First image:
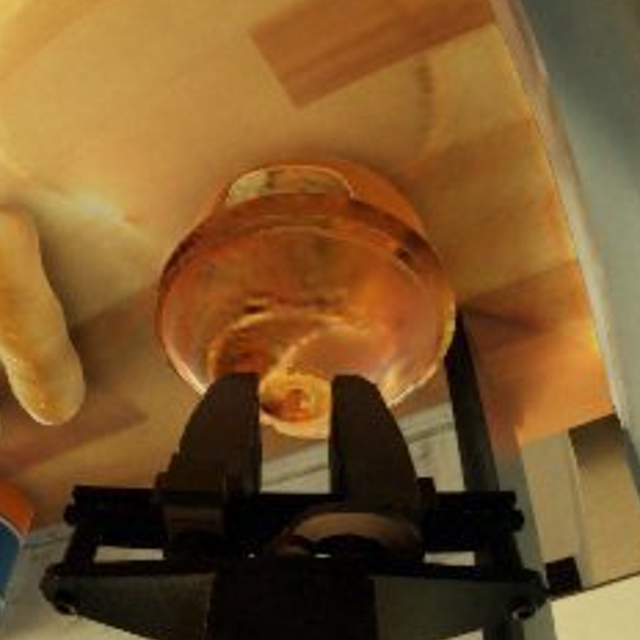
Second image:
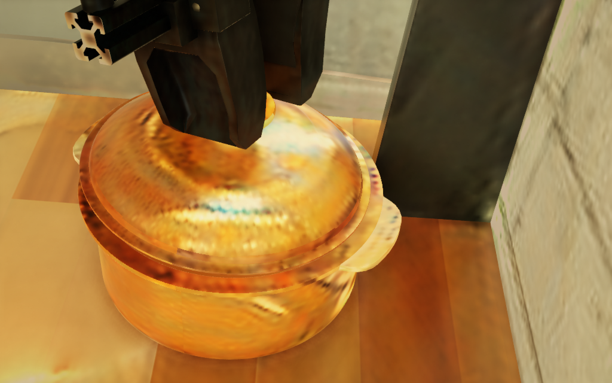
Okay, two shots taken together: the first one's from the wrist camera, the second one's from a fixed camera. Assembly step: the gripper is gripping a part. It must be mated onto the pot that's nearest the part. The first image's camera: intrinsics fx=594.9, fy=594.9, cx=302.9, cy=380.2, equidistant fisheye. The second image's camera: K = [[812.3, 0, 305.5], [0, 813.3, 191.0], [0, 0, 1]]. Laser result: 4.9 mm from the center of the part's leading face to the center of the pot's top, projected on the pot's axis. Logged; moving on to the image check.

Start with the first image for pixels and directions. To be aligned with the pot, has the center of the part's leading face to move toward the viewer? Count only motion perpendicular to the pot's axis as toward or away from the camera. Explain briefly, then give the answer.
The first image: leading end at (299, 336), pot at (304, 327)
The second image: leading end at (228, 168), pot at (233, 179)
Let g be the gap along the axis, d the offset away from the first image's camera, and s the offset to the right in the first image
s ≈ -1.3 mm
In the first image it looks 2.6 mm out along the axis: 0.64 g + 0.76 d = 2.6
In the second image it looks 3.3 mm out along the axis: 0.76 g - 0.39 d + 0.52 s = 3.3
Solving: g = 4.9 mm, d = -0.7 mm
So: No
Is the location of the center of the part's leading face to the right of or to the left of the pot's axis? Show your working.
Leading end at (299, 336), pot at (304, 327)
Gap along the axis ≈ 4.9 mm
Pushed straight on, it lands at (299, 325)
Its miss has a component of 4.5 px to the left
Scale that way ≈ 3.38 px/mm
Offset = 4.5 / 3.38 = 1.3 mm
So: Left
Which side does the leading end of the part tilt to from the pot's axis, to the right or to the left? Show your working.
Leading end at (299, 336)
20 mm back along its center line: (297, 389)
If it were straight, that would be at (295, 385)
The difference has a component of 2.3 px to the right
At about 3.76 px/mm, that's 2.3 / 3.76 = 0.6 mm
Its tail end leans asin(0.6 / 20) = 2° that way, so its leading end points to the left
So: Left
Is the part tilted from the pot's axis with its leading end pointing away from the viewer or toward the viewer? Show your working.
Leading end at (299, 336)
20 mm back along its center line: (297, 389)
If it were straight, that would be at (295, 385)
The difference has a component of 3.4 px away from the viewer
At about 2.62 px/mm, that's 3.4 / 2.62 = 1.3 mm
Its tail end leans asin(1.3 / 20) = 4° that way, so its leading end points toward the viewer
So: Toward
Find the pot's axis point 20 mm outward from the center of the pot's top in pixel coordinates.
(301, 375)
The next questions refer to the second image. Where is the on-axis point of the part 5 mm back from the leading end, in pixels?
(230, 154)
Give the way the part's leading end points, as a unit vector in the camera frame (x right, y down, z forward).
[-0.15, 0.74, 0.66]
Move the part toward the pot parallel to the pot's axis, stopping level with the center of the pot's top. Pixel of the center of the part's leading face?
(228, 180)
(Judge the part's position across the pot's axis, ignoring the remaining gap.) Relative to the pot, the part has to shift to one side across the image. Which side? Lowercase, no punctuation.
right
